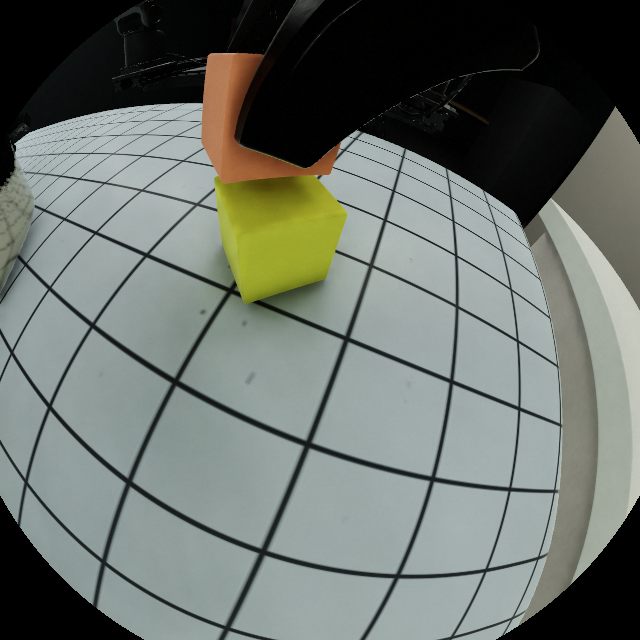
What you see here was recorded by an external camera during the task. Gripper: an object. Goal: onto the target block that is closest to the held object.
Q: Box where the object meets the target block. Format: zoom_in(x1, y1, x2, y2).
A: zoom_in(140, 10, 450, 320)
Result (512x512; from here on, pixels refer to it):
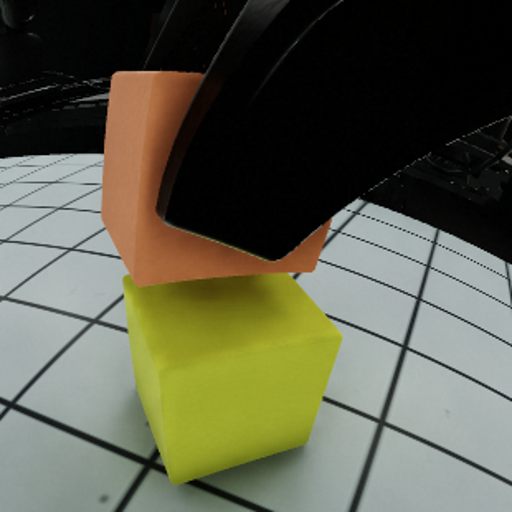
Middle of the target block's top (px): (225, 297)
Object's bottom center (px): (199, 240)
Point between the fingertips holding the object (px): (176, 192)
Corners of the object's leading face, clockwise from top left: (100, 221), (241, 211), (316, 274), (135, 290)
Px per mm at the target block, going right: 5.3
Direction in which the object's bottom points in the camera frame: [-0.25, 0.51, 0.82]
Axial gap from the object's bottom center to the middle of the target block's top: 7.8 mm
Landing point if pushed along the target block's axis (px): (197, 272)
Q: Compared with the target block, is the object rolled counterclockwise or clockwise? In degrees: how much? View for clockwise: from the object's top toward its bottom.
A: 2.6 degrees counterclockwise
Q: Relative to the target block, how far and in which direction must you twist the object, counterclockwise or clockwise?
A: Twist it 2.6° clockwise.
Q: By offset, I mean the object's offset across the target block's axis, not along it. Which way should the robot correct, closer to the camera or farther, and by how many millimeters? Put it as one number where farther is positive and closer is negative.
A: -9.5 mm
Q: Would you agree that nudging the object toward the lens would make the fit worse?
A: No
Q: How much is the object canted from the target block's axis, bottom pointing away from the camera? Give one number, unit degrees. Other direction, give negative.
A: -2.8
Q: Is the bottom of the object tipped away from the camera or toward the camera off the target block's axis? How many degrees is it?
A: 2.8 degrees toward
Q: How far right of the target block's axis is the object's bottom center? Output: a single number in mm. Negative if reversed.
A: -5.8
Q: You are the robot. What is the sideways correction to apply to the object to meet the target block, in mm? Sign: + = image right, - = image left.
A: +5.8 mm
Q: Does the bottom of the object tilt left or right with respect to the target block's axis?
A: Left
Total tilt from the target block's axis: 5.2 degrees
